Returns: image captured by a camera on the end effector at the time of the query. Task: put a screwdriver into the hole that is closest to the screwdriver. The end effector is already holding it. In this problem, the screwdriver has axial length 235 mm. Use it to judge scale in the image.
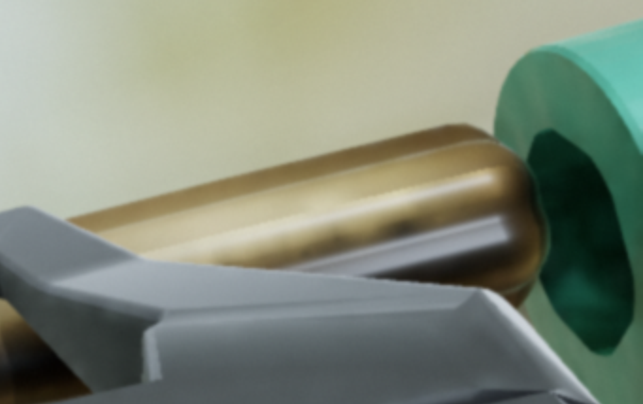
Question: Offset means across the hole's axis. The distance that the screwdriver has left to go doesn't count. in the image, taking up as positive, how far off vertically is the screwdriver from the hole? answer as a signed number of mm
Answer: +4.7 mm

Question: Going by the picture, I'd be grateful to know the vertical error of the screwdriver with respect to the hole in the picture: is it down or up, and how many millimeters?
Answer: Up, 4.7 mm

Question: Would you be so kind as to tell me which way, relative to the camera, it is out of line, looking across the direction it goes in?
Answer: Away from the camera
